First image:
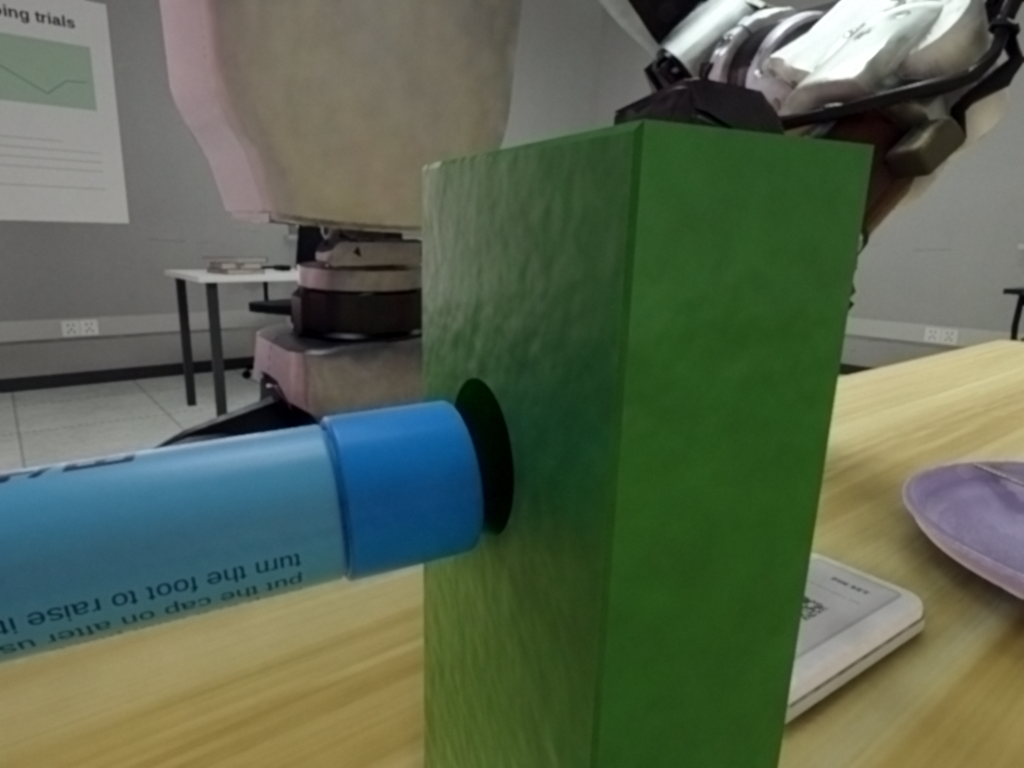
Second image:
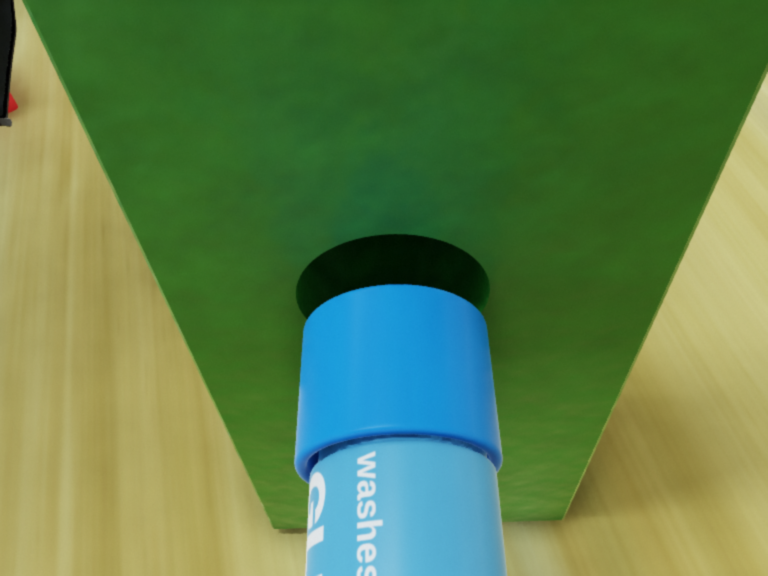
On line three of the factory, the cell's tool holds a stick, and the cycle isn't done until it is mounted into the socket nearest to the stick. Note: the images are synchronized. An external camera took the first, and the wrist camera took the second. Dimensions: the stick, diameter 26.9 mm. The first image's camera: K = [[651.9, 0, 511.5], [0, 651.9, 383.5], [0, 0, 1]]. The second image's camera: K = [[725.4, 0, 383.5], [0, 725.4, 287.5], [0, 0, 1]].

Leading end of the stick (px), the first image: x=455, y=475
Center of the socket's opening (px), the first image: x=479, y=456
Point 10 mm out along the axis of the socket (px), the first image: x=424, y=464
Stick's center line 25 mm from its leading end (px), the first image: x=305, y=504
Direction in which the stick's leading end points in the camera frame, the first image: [0.91, -0.13, 0.40]
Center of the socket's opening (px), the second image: x=392, y=296
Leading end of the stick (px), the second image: x=394, y=332
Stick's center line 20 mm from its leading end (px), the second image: x=398, y=465
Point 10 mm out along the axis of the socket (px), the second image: x=394, y=355
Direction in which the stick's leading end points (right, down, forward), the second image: [-0.01, -0.83, 0.56]
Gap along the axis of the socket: 4.4 mm
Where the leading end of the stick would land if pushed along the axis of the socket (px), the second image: x=394, y=307
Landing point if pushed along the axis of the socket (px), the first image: x=479, y=471

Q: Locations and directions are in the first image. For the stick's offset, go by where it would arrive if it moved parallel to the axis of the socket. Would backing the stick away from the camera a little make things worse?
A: Yes

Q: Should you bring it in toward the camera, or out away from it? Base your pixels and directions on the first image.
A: In toward the camera

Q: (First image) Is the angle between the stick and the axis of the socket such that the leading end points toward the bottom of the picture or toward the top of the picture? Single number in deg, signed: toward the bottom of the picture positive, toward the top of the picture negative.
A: -3

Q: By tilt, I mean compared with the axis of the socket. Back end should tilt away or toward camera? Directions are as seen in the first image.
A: toward

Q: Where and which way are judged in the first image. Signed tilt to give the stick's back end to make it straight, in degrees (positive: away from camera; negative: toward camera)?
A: -2°

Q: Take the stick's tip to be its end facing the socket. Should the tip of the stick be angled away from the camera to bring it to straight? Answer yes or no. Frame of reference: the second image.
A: yes

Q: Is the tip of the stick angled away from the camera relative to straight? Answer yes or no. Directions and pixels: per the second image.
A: no
